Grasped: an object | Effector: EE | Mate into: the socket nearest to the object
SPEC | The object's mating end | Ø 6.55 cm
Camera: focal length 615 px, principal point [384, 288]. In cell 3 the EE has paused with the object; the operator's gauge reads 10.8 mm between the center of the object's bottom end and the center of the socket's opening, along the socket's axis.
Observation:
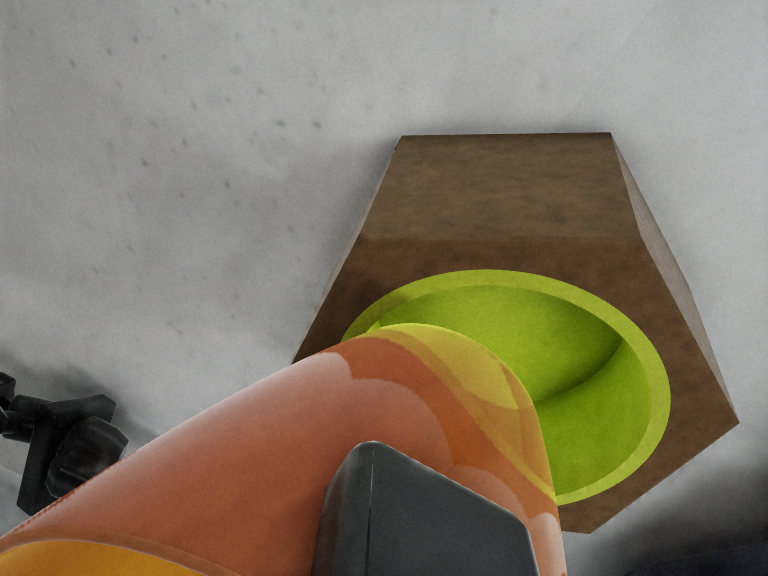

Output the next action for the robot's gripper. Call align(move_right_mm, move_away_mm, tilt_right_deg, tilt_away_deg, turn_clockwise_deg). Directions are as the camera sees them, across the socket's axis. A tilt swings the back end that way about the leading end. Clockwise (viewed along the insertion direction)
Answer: align(13.7, 3.4, 11, 12, 0)
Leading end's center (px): [428, 423]
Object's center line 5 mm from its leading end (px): [421, 435]
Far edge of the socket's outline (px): [477, 497]
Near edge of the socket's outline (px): [510, 286]
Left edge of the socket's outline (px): [346, 386]
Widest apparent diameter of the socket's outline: 306 px
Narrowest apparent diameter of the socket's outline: 213 px
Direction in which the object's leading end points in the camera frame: [0.36, -0.36, 0.86]
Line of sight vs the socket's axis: 46 degrees
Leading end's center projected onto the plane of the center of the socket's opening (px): [433, 388]
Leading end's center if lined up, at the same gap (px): [489, 442]
